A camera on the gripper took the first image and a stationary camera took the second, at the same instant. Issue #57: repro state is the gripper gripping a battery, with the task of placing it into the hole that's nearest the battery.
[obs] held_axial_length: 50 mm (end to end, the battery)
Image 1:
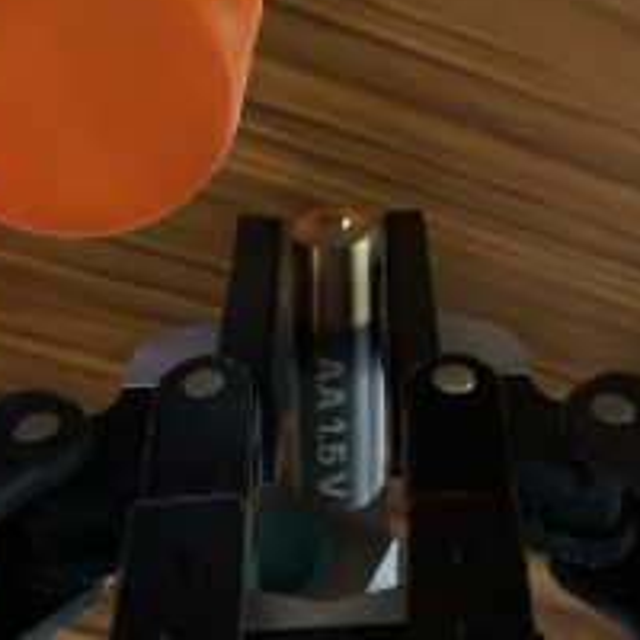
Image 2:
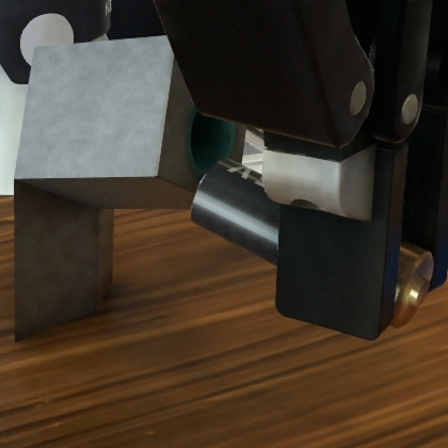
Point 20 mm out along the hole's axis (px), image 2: (292, 131)
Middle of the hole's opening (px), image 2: (211, 134)
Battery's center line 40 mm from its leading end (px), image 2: (379, 271)
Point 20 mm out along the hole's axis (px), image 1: (266, 496)
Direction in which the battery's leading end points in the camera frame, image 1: [-0.01, 0.97, 0.25]
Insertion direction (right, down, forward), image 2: [-0.84, -0.02, 0.54]
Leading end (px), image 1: (339, 492)
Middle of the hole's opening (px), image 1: (273, 563)
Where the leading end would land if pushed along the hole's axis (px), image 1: (339, 508)
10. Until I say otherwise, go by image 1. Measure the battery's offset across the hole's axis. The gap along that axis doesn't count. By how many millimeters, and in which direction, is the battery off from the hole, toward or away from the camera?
8.0 mm away from the camera
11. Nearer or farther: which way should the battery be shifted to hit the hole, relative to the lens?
Nearer
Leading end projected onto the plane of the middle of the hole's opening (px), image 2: (188, 190)
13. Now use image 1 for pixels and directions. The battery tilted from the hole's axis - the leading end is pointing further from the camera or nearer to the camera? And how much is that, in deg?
Nearer, 24°
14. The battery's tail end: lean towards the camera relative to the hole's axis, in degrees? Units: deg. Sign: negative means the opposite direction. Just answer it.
-24
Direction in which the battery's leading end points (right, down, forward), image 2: [-0.83, -0.41, 0.39]
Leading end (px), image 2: (209, 190)
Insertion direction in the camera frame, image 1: [-0.02, 0.79, 0.62]
